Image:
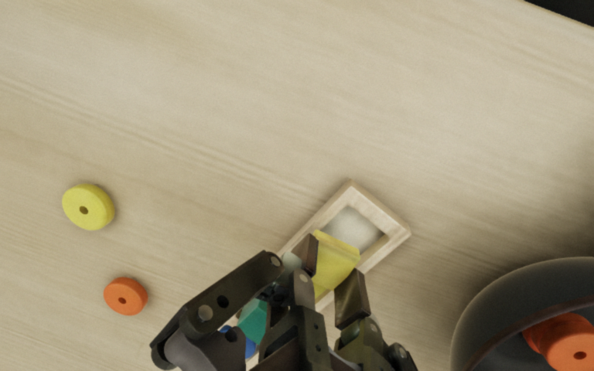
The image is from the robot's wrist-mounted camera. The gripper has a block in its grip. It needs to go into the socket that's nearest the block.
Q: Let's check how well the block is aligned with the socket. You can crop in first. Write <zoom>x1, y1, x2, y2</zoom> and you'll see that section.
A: <zoom>220, 120, 440, 340</zoom>
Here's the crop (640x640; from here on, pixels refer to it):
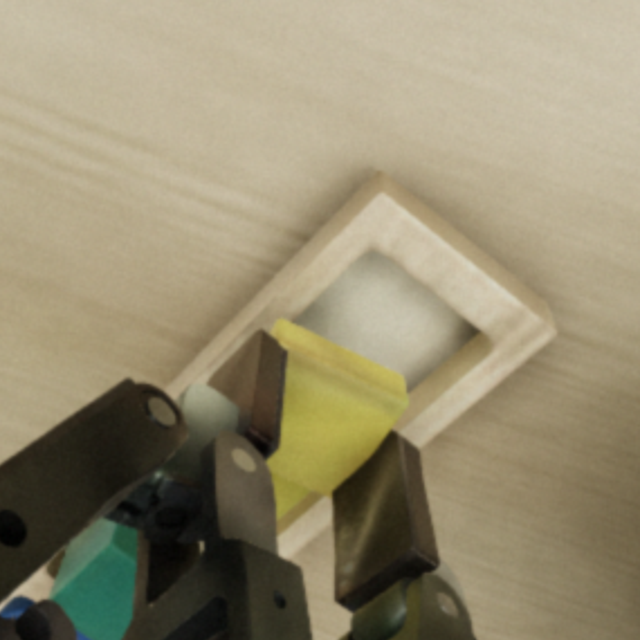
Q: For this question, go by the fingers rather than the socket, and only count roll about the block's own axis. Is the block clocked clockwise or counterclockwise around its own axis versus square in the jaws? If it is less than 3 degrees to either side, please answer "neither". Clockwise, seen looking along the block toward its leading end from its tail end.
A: counterclockwise
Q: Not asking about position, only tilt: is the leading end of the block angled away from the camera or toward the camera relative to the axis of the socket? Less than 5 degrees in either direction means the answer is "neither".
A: neither
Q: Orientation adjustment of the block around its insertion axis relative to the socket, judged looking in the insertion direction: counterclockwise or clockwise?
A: clockwise
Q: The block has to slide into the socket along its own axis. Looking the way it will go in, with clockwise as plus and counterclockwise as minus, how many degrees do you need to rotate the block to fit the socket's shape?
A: +12°
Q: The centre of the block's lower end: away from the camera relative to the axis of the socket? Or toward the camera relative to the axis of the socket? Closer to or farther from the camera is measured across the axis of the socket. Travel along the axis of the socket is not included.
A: away
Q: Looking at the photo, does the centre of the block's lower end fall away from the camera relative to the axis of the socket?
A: yes
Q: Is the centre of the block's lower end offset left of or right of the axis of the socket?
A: left
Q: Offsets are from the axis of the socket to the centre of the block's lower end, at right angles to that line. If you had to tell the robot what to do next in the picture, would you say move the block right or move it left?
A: I'd say move it right.
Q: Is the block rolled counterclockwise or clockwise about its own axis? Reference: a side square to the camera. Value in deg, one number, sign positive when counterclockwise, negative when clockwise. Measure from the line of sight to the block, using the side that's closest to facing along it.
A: -29
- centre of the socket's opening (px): (378, 349)
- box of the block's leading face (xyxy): [216, 314, 405, 472]
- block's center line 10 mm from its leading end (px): (309, 423)
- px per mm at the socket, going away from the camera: 3.6
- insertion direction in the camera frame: [0.13, -0.39, 0.91]
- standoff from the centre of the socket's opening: 9.8 mm
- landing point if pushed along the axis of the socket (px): (310, 372)
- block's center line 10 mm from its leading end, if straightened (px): (306, 423)
